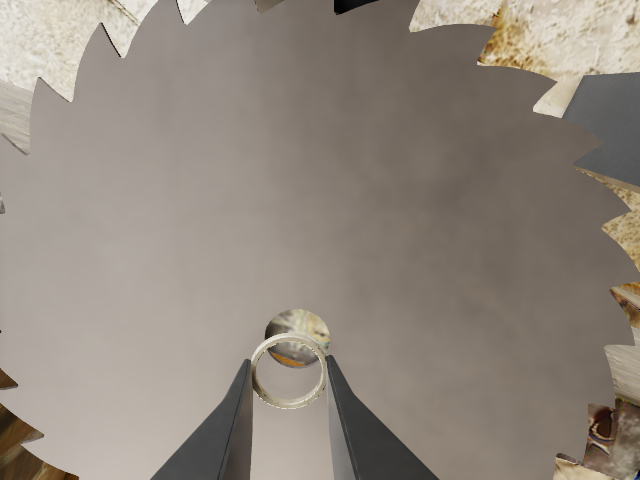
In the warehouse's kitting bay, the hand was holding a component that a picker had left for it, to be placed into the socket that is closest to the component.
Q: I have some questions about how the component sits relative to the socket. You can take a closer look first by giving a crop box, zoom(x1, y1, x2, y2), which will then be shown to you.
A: zoom(230, 250, 420, 440)
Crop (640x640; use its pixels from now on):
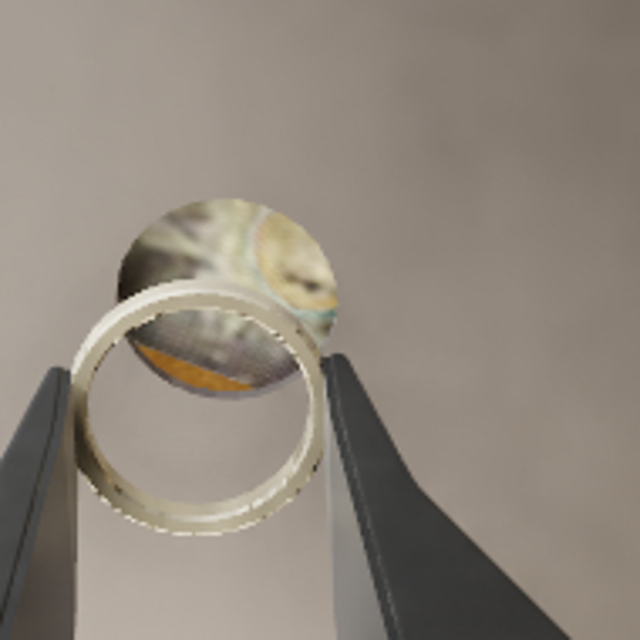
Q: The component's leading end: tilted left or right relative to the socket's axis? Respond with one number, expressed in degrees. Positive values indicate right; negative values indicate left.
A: -4
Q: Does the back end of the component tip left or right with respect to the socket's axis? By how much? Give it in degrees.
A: 4° right
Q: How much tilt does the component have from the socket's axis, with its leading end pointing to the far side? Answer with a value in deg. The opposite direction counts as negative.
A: 6
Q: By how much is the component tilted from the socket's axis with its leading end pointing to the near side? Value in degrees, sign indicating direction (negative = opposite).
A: -6
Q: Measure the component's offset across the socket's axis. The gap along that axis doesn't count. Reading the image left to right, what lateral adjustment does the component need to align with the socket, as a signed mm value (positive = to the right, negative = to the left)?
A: +1 mm
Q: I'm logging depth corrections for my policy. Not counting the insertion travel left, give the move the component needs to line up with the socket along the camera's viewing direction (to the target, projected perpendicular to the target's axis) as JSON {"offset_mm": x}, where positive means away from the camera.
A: {"offset_mm": 6}
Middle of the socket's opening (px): (226,301)
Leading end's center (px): (199,402)
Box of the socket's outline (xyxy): [115, 199, 336, 398]
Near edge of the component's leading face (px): (219,279)
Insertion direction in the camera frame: [0.04, -0.29, 0.96]
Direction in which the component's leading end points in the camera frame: [-0.06, -0.20, 0.98]
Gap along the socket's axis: 37 mm
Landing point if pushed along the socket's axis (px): (224,259)
